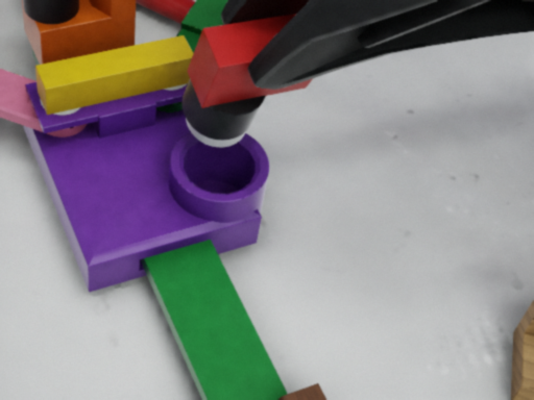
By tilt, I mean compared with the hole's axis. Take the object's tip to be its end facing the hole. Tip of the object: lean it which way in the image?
Right
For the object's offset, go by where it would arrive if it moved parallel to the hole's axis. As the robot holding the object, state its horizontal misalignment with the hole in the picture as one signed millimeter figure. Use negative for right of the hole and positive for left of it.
+3 mm
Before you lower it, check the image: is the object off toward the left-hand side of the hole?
Yes
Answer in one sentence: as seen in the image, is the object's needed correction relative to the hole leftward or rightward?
Its needed correction is rightward.
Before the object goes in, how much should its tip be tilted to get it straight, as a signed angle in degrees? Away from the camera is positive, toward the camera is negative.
-10.3°
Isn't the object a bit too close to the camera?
No
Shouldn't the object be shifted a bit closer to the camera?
Yes
